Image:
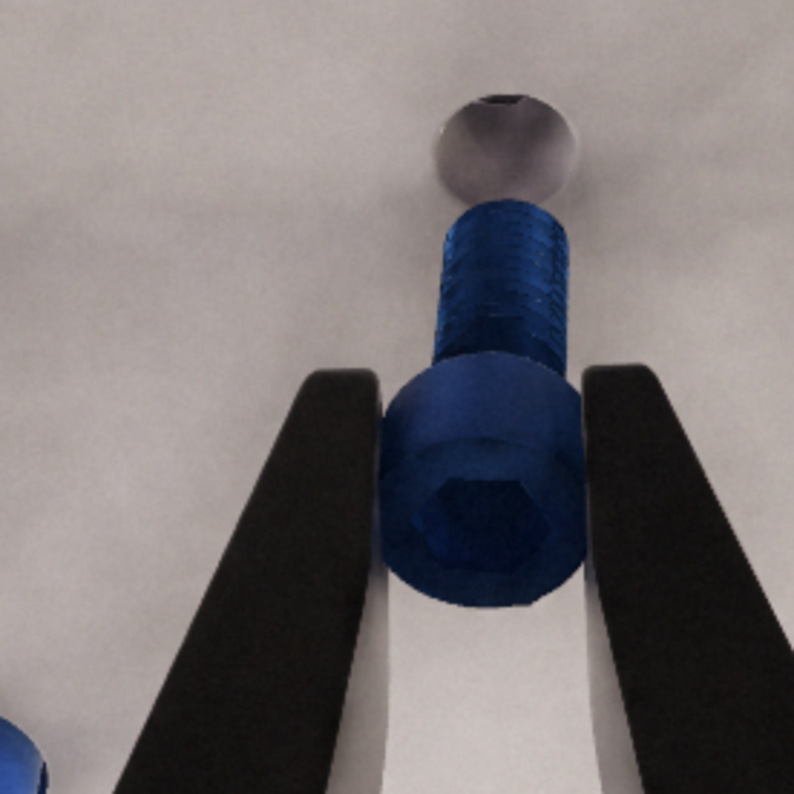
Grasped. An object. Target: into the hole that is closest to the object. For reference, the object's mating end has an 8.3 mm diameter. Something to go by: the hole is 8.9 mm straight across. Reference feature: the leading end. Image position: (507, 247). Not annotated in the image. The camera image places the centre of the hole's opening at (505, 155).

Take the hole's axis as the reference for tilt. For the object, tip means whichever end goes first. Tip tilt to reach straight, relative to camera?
2° toward the camera.

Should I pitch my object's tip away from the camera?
No.

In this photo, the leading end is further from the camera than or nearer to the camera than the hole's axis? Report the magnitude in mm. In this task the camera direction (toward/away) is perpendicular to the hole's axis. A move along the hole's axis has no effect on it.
further, 4 mm

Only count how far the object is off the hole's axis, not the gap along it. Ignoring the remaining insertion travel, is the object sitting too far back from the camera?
Yes.

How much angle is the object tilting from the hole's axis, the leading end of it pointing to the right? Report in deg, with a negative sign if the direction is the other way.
5

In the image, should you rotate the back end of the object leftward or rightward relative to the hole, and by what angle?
Rightward, 5°
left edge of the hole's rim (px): (437, 159)
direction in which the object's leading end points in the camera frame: [0.04, -0.51, 0.86]
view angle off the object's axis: 34°
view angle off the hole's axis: 33°
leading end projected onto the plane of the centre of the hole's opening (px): (504, 209)
